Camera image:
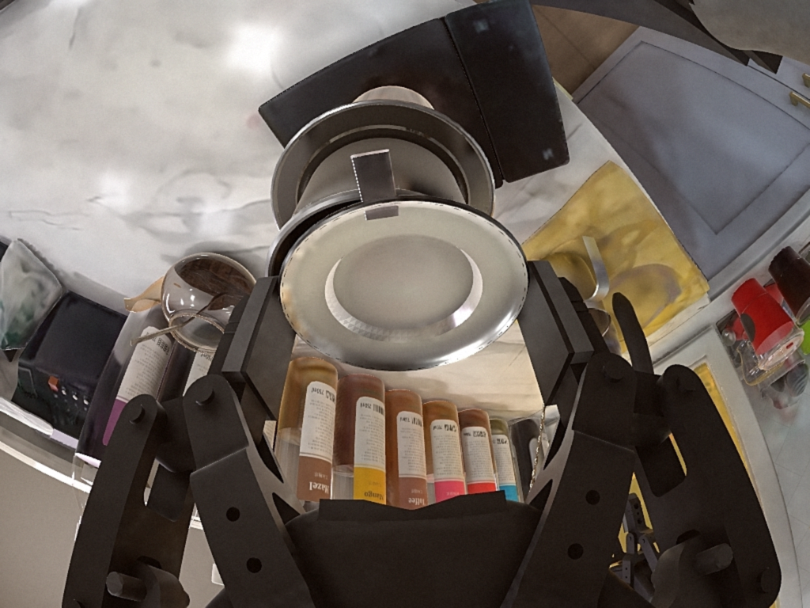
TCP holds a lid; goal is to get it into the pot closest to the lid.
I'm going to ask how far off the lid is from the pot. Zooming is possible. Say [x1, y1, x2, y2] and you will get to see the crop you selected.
[190, 30, 670, 510]
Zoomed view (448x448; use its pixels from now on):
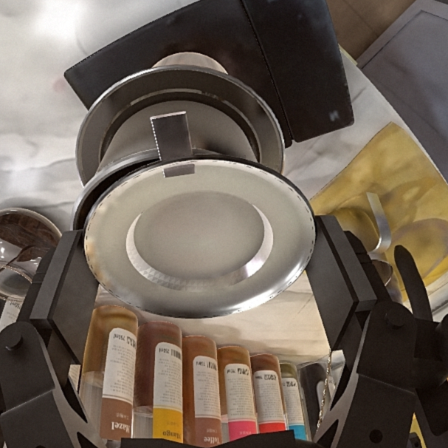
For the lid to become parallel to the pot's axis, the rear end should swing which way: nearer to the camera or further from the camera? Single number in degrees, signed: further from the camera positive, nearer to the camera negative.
-1
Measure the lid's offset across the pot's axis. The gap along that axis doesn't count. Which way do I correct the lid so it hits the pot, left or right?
left
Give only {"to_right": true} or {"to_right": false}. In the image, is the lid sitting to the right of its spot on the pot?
{"to_right": true}
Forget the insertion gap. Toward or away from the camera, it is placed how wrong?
Too much toward the camera
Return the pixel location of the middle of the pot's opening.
(178, 246)
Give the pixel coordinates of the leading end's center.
(199, 236)
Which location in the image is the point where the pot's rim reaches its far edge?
(181, 303)
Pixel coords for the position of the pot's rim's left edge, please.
(78, 248)
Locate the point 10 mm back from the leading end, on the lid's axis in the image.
(200, 259)
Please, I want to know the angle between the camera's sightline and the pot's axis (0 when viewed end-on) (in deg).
47°
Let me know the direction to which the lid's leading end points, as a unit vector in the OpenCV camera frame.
[-0.04, -0.76, 0.65]
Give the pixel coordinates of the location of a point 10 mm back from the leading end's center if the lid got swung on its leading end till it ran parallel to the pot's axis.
(200, 259)
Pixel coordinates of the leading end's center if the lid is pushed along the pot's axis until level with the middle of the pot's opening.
(199, 233)
